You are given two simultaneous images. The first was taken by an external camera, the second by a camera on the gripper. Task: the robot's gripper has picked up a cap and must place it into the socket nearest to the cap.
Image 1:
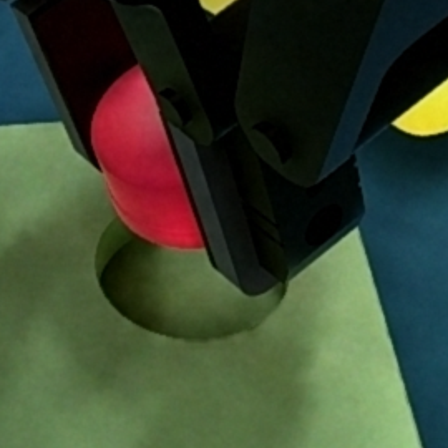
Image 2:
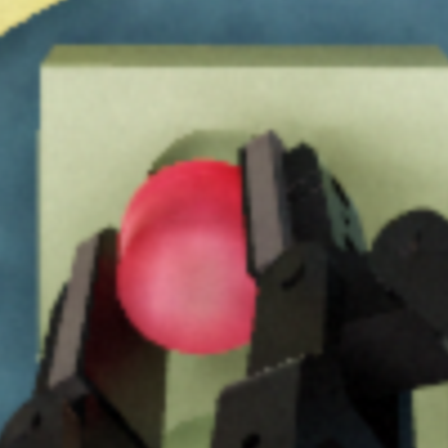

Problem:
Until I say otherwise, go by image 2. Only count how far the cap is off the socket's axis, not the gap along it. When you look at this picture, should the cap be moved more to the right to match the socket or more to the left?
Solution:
right
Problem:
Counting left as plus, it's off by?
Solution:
3.2 mm
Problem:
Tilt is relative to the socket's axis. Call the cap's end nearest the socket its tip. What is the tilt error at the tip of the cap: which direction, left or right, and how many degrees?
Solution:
Left, 2°
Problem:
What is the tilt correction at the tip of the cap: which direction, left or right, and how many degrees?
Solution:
Right, 2°
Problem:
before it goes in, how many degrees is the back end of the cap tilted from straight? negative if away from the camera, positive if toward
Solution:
-13°
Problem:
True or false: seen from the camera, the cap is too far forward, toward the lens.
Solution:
True
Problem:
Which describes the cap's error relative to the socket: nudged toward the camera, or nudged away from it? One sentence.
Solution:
It's nudged toward the camera.
